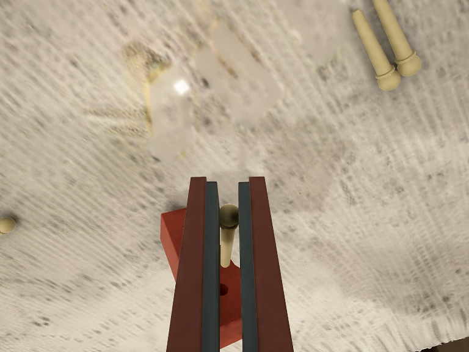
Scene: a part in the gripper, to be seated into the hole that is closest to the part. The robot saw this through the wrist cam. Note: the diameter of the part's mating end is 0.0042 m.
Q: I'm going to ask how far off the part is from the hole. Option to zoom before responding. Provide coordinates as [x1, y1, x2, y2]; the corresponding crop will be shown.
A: [170, 210, 290, 330]
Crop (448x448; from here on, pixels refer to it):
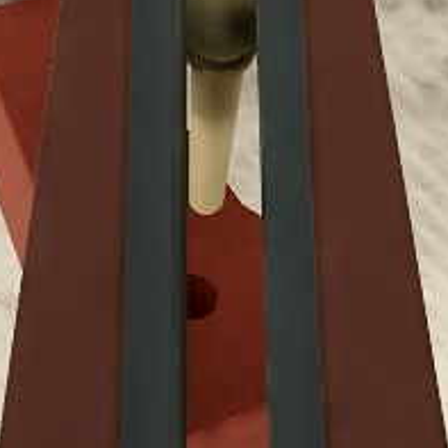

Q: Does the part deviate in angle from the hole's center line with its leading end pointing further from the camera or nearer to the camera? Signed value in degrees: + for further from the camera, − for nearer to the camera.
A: 4

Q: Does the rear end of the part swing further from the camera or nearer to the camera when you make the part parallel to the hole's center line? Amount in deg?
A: Further, 4 deg

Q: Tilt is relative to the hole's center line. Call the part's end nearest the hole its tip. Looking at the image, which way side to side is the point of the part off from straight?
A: Right

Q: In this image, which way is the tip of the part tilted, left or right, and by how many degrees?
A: Right, 4 degrees

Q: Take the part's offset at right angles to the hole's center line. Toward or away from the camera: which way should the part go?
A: Toward the camera

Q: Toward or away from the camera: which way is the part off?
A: Away from the camera
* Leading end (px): (205, 204)
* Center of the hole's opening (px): (192, 296)
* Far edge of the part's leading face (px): (208, 189)
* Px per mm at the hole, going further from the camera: 8.7
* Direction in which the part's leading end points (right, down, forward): [-0.07, 0.76, 0.65]
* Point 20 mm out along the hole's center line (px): (220, 162)
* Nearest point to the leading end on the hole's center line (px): (201, 251)
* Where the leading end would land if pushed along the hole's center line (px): (196, 249)
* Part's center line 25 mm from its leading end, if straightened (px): (243, 21)
